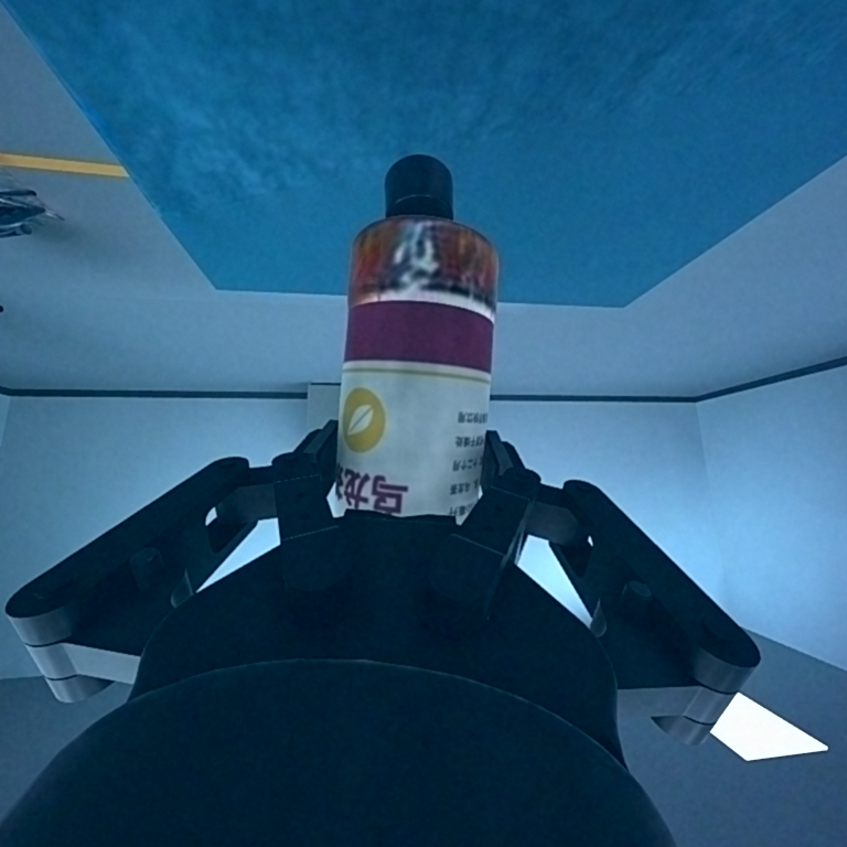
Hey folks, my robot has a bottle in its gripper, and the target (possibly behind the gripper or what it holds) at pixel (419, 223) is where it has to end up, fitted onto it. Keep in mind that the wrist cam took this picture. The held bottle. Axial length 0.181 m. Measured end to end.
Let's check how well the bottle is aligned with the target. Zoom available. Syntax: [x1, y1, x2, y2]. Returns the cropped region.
[240, 130, 690, 580]
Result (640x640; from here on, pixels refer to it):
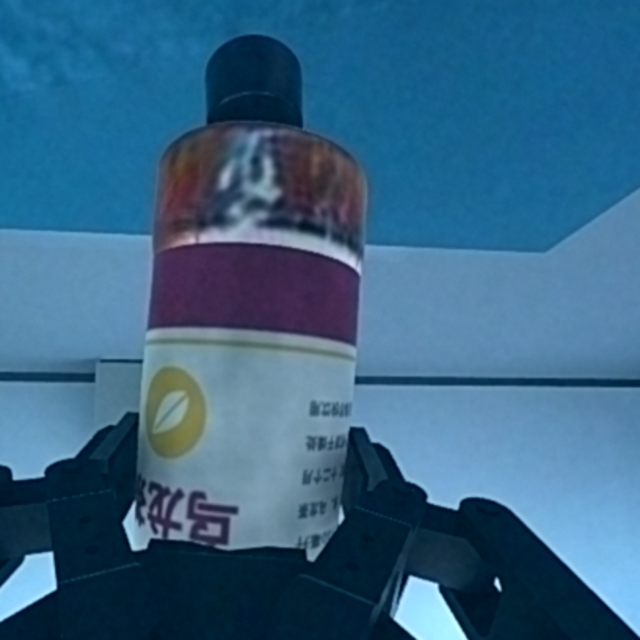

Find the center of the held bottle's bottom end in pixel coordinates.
[263, 172]

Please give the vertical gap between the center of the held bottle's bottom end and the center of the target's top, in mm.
14.0 mm

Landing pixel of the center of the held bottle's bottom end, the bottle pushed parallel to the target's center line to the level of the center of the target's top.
[262, 132]

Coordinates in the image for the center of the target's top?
[254, 133]

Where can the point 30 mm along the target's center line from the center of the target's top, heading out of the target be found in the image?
[256, 220]

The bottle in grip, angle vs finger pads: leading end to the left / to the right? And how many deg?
Right, 1 deg

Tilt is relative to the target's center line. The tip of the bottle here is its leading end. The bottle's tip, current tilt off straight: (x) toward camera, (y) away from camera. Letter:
x

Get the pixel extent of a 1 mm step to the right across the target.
3.2

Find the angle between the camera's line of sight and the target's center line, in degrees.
49 deg

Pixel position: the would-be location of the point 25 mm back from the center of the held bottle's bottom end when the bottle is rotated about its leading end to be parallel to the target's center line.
[264, 247]

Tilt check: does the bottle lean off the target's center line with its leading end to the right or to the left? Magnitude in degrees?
Right, 6 deg

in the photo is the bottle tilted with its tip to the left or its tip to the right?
right

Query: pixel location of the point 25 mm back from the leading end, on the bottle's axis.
[256, 255]
